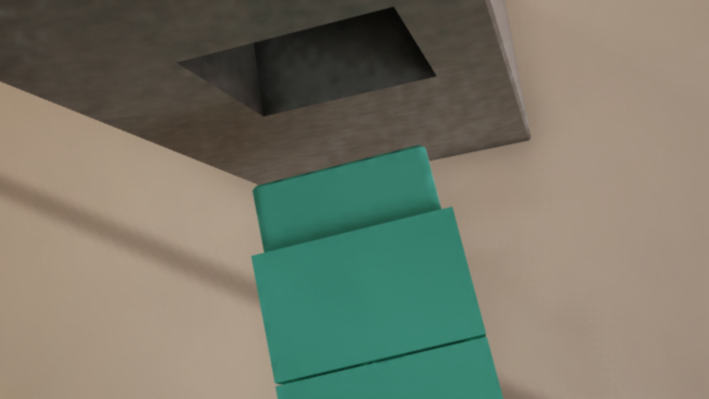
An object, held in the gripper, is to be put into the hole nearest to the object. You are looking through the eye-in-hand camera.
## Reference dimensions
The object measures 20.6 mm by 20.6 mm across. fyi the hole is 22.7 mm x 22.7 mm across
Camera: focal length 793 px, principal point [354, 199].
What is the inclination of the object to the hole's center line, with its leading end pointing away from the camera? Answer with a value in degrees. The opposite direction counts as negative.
6

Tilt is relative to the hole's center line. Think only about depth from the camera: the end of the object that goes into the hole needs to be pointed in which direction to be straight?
Toward the camera

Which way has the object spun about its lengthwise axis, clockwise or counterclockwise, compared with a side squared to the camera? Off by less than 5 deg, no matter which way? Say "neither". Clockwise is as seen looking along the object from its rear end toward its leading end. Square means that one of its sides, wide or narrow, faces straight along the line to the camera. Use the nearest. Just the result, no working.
neither

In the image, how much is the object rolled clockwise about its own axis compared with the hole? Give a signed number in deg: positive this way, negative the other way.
10

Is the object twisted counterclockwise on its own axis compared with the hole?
no

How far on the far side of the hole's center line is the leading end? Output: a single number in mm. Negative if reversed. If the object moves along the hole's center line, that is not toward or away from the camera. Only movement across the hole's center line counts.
5.3

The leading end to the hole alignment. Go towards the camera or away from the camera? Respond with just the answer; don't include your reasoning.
towards

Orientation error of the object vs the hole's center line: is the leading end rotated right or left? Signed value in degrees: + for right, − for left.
-4

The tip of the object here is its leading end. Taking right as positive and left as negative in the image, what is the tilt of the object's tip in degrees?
-4°
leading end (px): [348, 188]
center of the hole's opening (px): [318, 70]
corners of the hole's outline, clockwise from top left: [176, 62], [393, 6], [436, 76], [263, 116]
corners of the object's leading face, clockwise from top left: [249, 185], [424, 142], [430, 190], [286, 226]
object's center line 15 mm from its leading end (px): [377, 316]
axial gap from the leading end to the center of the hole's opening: 12.6 mm
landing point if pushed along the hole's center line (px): [333, 83]
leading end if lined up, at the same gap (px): [334, 180]
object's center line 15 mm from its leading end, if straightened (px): [367, 320]
